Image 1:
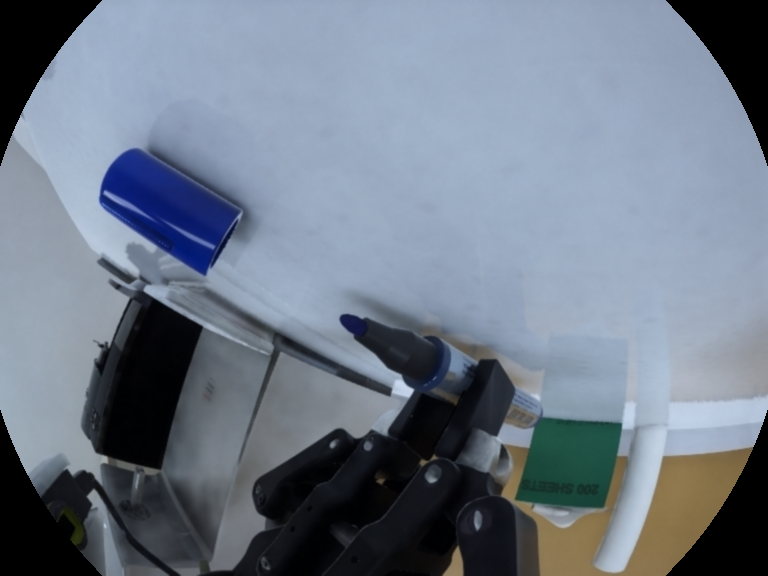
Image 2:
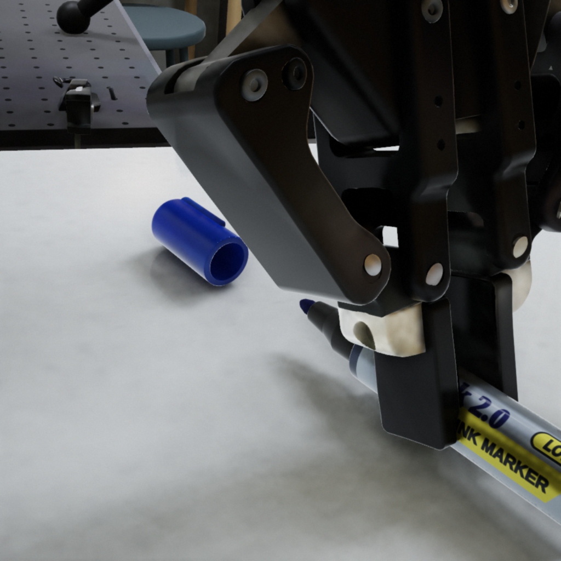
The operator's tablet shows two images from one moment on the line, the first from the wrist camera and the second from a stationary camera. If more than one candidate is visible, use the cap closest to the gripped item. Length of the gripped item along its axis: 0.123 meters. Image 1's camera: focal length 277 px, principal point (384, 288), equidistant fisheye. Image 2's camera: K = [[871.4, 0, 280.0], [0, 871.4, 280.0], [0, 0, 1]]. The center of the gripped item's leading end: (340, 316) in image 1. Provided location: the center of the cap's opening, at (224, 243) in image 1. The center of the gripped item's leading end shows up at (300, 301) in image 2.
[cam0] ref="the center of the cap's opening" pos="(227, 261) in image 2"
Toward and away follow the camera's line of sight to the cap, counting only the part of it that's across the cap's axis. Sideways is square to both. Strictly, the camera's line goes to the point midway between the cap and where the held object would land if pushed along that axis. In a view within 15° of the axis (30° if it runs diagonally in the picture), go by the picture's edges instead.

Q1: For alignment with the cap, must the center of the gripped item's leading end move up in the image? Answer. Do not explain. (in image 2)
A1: no

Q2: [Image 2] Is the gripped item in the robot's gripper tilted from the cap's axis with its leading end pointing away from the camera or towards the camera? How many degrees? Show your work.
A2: Leading end at (300, 301)
50 mm back along its center line: (423, 383)
If it were straight, that would be at (422, 389)
The difference has a component of 2.5 px towards the camera
At about 1.86 px/mm, that's 2.5 / 1.86 = 1.3 mm
Its back end leans asin(1.3 / 50) = 1° that way, so its leading end points away from the camera
So: 1 deg away

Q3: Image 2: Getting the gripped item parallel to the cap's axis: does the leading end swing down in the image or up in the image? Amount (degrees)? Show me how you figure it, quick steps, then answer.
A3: Leading end at (300, 301)
50 mm back along its center line: (423, 383)
If it were straight, that would be at (422, 389)
The difference has a component of 4.7 px up in the image
At about 3.82 px/mm, that's 4.7 / 3.82 = 1.2 mm
Its back end leans asin(1.2 / 50) = 1° that way, so its leading end points down in the image
So: 1 deg up
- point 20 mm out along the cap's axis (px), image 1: (293, 283)
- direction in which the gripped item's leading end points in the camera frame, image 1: [-0.74, -0.50, -0.46]
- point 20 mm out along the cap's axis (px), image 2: (265, 289)
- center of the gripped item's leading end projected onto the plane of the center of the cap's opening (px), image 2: (233, 253)
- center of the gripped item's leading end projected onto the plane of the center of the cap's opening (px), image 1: (219, 249)
